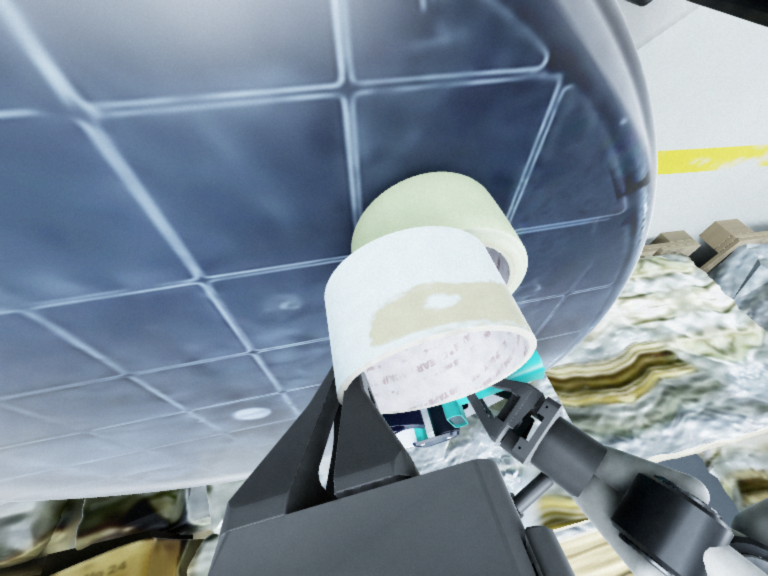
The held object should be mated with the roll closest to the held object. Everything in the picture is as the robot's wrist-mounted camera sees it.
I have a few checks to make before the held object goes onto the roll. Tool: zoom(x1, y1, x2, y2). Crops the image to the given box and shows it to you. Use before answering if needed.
zoom(110, 0, 580, 470)
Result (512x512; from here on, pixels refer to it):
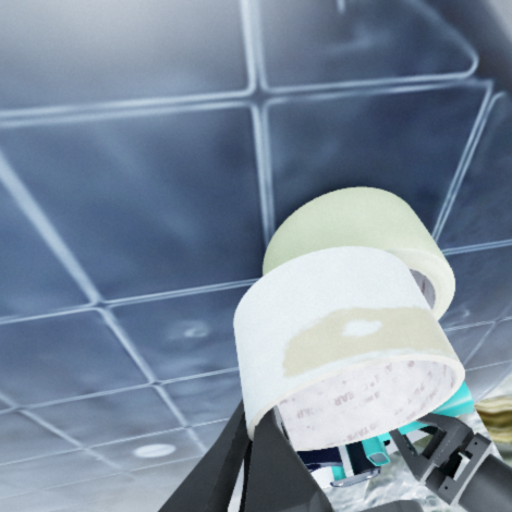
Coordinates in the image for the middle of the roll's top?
[366, 319]
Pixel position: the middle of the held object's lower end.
[324, 314]
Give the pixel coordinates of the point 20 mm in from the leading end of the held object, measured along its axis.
[336, 350]
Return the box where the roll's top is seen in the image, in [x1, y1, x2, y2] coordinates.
[276, 249, 456, 367]
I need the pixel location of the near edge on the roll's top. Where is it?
[349, 260]
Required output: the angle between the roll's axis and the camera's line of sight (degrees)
58°
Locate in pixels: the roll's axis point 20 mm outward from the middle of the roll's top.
[379, 351]
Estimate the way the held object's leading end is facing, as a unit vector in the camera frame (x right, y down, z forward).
[-0.21, -0.79, 0.58]
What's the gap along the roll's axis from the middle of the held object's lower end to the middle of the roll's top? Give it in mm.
5.1 mm
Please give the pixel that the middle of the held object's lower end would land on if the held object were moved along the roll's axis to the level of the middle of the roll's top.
[322, 306]
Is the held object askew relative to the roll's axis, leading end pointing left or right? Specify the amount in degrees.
0°
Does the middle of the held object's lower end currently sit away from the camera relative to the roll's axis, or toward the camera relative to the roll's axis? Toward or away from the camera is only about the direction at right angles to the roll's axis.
Toward
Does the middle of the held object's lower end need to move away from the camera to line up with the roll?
Yes
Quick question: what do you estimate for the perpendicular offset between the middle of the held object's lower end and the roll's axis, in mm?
31.0 mm
